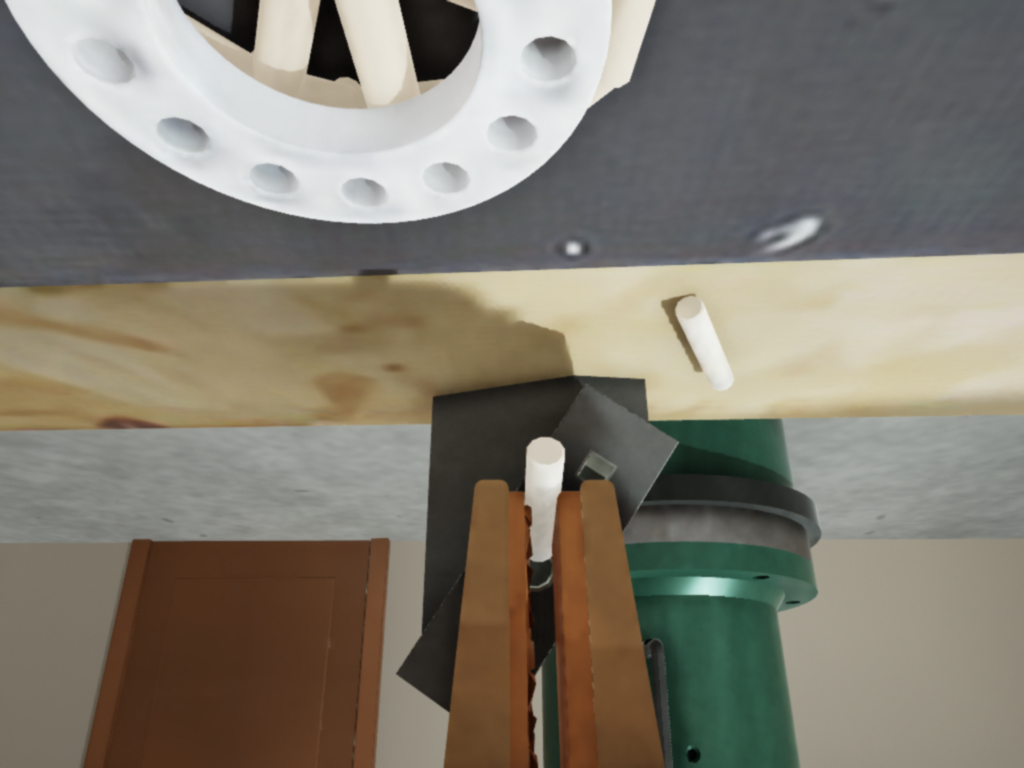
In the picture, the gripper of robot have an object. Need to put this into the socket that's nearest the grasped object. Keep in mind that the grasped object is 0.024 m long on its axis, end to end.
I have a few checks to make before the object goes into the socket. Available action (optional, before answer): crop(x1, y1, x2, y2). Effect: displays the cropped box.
crop(430, 400, 680, 650)
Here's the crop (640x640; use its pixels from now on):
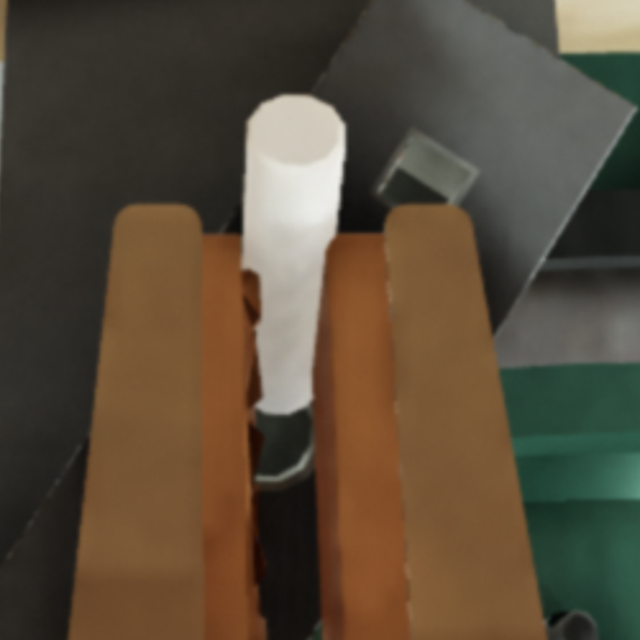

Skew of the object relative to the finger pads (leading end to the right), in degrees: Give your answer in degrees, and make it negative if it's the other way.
0

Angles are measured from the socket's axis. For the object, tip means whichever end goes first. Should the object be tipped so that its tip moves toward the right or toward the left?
Its tip should move toward the right.

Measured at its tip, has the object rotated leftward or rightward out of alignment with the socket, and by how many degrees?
Leftward, 2°

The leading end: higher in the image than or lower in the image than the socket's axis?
higher

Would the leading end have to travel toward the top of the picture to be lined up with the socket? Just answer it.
no

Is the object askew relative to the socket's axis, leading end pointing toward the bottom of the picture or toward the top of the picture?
down

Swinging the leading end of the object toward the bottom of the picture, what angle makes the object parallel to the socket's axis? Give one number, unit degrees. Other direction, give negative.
-28

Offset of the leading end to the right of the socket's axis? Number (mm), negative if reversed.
+0.6

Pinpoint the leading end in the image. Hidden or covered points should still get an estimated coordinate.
(278, 379)

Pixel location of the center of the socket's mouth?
(267, 429)

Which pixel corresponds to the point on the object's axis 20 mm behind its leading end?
(293, 173)

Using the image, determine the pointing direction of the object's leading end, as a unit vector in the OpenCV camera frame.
[-0.01, 0.66, 0.75]

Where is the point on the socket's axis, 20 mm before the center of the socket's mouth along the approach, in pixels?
(270, 428)

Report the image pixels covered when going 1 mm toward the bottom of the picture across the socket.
17.3

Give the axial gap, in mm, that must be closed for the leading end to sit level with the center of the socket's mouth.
Can't tell exactly when looking along the axis: roughly 0 to 12 mm. A look from the side would settle it.

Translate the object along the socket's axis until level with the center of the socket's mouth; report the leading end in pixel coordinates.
(276, 382)

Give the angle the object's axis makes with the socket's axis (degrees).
28°
